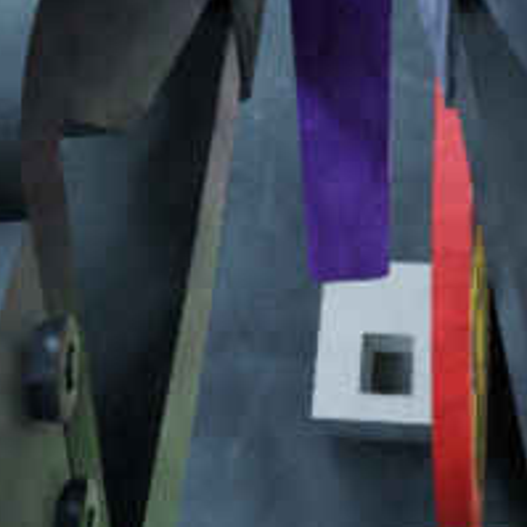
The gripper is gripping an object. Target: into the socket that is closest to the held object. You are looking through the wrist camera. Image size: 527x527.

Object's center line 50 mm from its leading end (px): (342,57)
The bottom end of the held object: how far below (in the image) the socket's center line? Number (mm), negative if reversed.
5.5
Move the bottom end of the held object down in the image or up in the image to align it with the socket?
Up
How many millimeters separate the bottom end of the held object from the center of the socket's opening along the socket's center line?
Hard to tell from nearly end-on: probably 112 to 147 mm. A side view would help.
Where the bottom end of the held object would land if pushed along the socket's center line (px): (414,389)
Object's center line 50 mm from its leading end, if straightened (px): (300,152)
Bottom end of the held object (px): (348,252)
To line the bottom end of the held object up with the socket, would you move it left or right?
Left
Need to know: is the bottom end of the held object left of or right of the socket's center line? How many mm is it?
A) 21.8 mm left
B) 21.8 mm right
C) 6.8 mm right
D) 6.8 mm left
C
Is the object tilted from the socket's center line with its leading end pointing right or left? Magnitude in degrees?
Left, 5 deg
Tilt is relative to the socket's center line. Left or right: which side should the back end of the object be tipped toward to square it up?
Left
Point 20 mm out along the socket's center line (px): (378,349)
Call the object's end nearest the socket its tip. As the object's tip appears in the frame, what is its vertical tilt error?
Tip tilted down
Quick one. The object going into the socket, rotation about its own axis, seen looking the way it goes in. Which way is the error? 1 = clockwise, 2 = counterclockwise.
2
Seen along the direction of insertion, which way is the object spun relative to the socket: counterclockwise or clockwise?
It's spun counterclockwise.
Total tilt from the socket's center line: 15 deg
